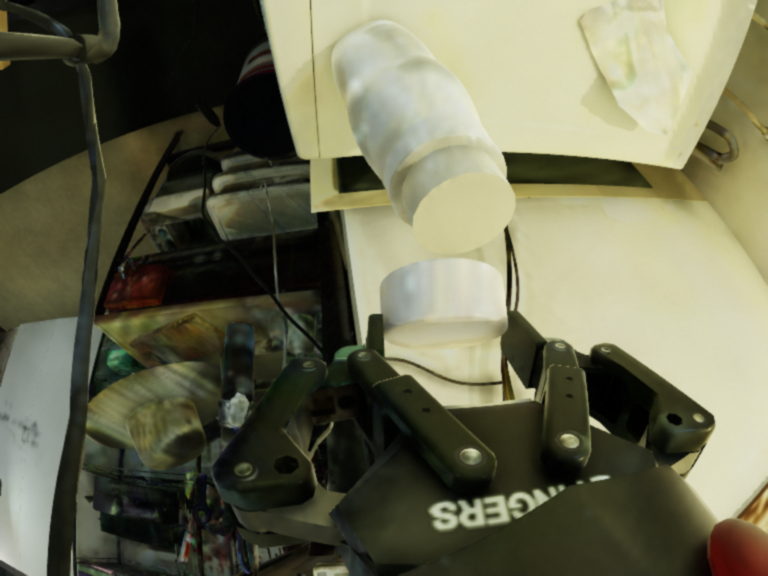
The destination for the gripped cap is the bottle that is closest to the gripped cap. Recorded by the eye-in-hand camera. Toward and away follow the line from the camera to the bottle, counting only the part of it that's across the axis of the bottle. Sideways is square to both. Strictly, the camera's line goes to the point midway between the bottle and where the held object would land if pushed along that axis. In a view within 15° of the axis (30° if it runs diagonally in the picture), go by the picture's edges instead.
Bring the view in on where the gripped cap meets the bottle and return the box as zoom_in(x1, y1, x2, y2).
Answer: zoom_in(250, 100, 550, 400)
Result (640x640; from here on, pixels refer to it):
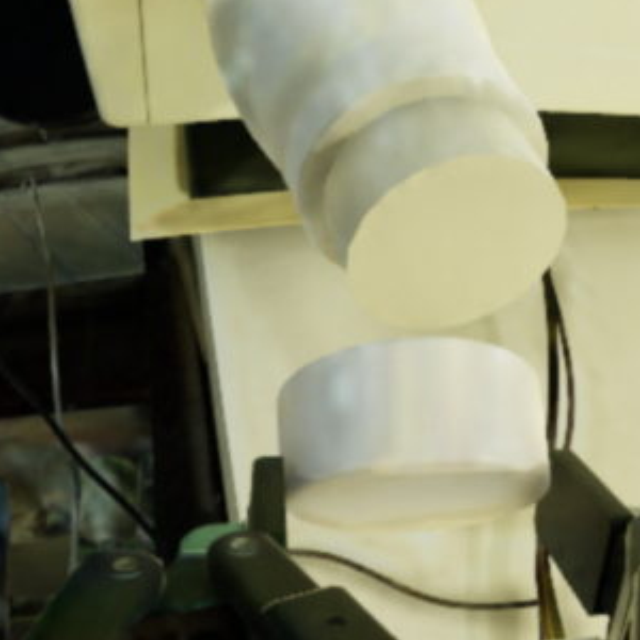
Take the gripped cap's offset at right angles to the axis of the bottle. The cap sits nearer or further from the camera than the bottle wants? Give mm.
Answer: Further, 15.2 mm.
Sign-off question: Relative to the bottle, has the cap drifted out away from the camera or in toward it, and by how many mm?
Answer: Out away from the camera, 15.2 mm
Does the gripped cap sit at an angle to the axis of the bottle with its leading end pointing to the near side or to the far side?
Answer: Near side
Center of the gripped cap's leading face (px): (408, 394)
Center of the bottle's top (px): (461, 250)
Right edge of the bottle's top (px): (568, 207)
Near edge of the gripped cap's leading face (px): (369, 338)
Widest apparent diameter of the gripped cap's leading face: 261 px
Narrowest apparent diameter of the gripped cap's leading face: 104 px
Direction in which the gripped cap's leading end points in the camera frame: [-0.01, -0.92, 0.39]
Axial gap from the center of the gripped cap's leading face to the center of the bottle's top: 2.20 cm
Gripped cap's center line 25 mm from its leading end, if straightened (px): (438, 486)
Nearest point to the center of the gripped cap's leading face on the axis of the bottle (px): (494, 318)
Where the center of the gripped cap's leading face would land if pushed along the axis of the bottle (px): (384, 325)
